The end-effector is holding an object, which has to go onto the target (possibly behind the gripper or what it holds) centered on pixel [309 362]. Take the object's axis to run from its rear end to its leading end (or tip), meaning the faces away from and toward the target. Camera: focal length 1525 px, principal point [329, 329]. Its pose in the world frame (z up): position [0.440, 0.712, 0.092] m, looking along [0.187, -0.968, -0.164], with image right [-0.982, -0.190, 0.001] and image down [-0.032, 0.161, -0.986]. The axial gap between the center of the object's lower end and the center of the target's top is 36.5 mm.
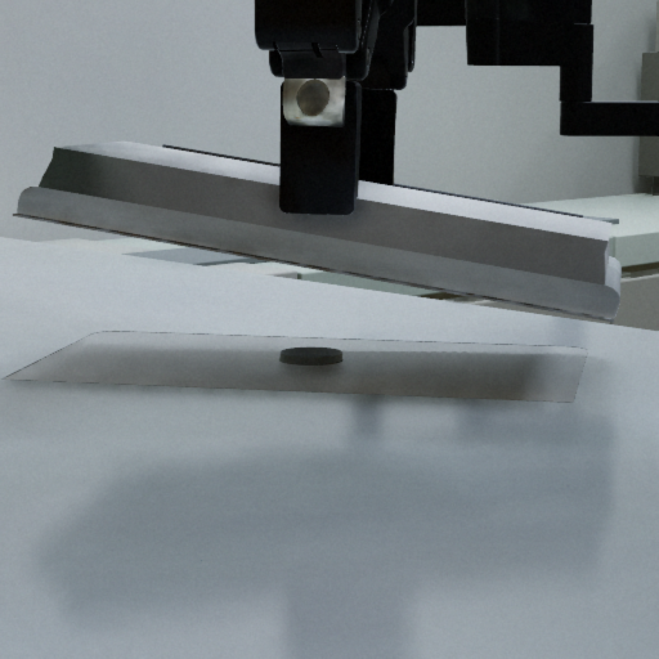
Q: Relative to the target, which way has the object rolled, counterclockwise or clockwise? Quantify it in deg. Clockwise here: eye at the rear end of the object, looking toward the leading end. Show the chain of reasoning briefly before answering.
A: Across its leading end, its midline runs from [67, 204] to [618, 301]
Matched to the target, that would run from [69, 204] to [618, 302]
So it's rolled about 1° counterclockwise
Final answer: Counterclockwise, 1°
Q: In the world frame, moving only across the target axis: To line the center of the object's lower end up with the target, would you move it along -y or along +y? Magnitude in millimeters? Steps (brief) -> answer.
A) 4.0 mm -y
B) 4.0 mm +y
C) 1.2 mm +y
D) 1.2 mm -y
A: Move right ≈ -8.2 mm, along [-0.98, -0.19, 0.00]
Move to the far side ≈ 5.7 mm, along [0.19, -0.98, 0.00]
y: -8.2 × -0.19 + 5.7 × -0.98 = -4.0 mm
Final answer: A
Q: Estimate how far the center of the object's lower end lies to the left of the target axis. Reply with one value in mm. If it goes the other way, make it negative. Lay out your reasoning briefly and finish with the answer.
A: Leading end at [335, 251], target at [309, 362]
Gap along the axis ≈ 36.5 mm
Pushed straight on, it lands at [335, 365]
Its miss has a component of 25.6 px right
Scale that way ≈ 3.12 px/mm
Offset = 25.6 / 3.12 = 8.2 mm
Final answer: -8.2
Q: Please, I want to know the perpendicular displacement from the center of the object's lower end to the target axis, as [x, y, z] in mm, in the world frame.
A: [9.1, -4.0, 0.0]
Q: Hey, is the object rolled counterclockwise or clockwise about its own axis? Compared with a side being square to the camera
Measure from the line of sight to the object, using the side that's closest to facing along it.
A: Clockwise
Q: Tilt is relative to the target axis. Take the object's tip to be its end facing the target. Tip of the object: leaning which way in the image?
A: Left
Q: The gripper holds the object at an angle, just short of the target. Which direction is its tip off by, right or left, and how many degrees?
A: Left, 9 degrees
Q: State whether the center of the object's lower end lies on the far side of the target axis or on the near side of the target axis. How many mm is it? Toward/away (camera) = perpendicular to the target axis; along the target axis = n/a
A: Can't tell exactly from this view: somewhere between 8.0 mm to the near side and 2.0 mm to the far side. A closer look or another angle would help.
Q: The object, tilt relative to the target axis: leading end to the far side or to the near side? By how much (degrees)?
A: 0°
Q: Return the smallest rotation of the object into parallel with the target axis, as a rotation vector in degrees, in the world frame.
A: [-1, 9, 0]
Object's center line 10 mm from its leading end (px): [340, 220]
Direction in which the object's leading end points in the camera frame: [-0.15, 0.97, 0.17]
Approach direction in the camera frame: [0.00, 0.99, 0.16]
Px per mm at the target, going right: 3.1
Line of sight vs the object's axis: 83°
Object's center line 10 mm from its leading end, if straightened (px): [335, 220]
